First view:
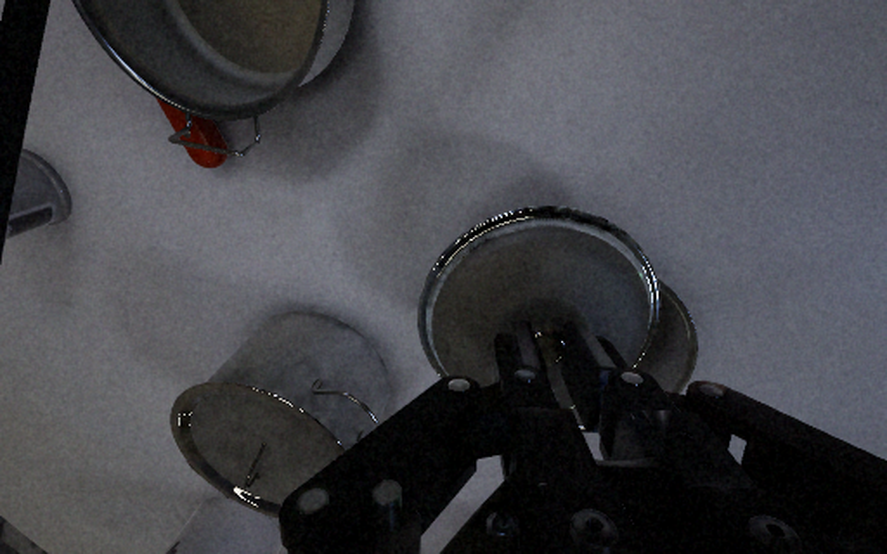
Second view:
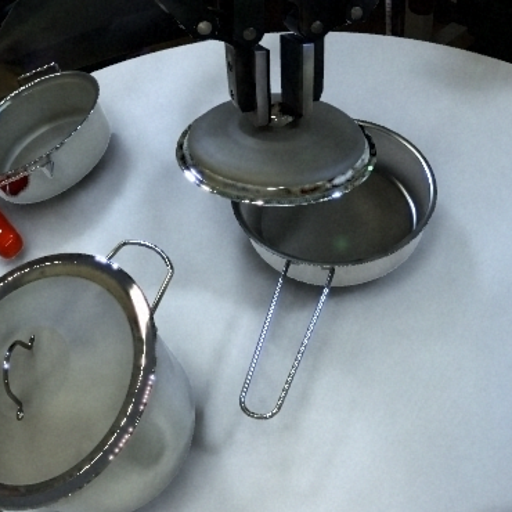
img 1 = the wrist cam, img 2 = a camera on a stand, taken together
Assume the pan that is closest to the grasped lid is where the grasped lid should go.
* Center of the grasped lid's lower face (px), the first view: (536, 321)
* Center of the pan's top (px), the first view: (573, 353)
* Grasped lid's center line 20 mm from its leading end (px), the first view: (545, 350)
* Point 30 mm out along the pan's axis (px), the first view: (574, 403)
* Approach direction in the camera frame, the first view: [0.22, -0.50, 0.84]
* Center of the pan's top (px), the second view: (333, 182)
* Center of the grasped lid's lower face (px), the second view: (276, 144)
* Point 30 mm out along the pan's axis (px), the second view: (329, 136)
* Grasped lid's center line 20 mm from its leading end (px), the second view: (277, 108)
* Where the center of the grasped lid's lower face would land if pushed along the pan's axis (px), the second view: (279, 162)
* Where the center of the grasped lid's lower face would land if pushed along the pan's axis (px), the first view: (538, 303)
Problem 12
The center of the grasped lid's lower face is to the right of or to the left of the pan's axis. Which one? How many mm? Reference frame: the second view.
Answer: Left, 24.3 mm
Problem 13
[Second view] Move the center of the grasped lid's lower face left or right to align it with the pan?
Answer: Right
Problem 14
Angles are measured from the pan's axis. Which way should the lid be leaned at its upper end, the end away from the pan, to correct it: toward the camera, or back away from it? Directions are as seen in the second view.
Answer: Toward the camera
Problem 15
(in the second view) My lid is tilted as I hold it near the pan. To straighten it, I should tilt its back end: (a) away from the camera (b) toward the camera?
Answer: b
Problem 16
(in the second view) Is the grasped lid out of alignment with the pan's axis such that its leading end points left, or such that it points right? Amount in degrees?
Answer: Left, 9.1°
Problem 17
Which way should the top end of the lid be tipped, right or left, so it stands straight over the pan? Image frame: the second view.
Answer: It should be tipped left.
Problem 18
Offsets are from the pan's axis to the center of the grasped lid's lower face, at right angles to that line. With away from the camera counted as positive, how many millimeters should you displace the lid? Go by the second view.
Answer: -17.5 mm
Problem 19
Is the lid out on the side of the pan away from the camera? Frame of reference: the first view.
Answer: No
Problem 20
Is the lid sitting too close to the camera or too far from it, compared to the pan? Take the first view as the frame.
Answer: Too close
